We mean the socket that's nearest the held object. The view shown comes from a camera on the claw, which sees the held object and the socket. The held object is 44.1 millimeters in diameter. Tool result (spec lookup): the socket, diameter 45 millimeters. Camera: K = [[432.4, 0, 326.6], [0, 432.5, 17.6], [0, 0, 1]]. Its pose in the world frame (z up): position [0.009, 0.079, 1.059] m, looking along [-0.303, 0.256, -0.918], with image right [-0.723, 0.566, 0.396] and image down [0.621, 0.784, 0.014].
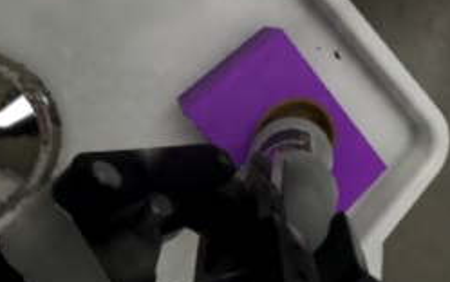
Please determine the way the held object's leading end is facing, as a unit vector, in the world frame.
[-0.26, 0.17, -0.95]
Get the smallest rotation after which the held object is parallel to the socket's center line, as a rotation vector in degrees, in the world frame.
[-10, -15, 0]
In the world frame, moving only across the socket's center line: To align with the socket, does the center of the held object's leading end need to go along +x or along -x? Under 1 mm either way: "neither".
-x
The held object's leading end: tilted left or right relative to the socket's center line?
right
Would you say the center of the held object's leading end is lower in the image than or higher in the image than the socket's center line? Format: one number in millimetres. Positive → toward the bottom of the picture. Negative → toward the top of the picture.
+4.5
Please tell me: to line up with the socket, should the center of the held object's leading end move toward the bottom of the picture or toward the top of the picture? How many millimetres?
up, 4.5 mm
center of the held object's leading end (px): (291, 157)
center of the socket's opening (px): (295, 141)
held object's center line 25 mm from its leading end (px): (291, 176)
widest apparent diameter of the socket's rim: 83 px
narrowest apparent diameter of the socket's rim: 72 px
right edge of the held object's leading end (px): (332, 156)
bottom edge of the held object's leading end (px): (291, 198)
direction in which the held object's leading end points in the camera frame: [-0.09, -0.04, 1.00]
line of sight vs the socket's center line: 25°
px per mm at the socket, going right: 1.7
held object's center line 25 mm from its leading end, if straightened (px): (308, 173)
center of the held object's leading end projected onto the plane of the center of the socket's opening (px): (284, 151)
